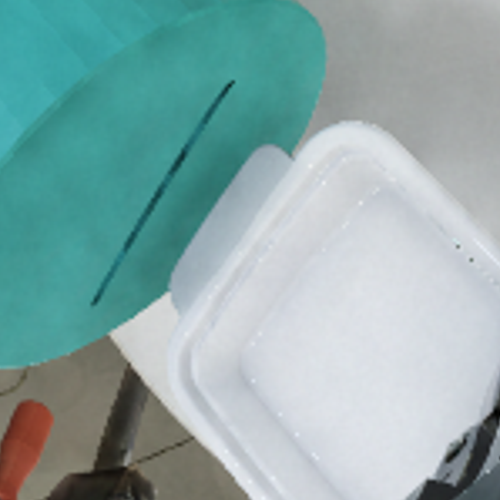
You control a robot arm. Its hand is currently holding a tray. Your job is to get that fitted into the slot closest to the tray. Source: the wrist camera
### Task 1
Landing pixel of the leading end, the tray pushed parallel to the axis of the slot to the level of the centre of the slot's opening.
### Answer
(196, 197)

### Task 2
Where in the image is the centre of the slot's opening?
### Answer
(152, 204)

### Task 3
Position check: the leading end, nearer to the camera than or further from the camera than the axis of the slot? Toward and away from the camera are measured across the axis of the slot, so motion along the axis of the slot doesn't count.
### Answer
further

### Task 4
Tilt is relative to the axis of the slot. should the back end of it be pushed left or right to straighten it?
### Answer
right

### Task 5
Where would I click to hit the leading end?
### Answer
(210, 212)

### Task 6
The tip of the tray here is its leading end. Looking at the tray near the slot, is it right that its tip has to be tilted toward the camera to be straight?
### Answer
Yes

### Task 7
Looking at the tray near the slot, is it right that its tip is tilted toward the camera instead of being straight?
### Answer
No

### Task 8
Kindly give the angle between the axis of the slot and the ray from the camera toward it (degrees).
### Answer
66°

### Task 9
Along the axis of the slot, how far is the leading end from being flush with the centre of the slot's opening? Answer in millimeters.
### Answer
6.0 mm

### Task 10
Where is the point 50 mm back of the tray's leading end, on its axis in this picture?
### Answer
(328, 355)
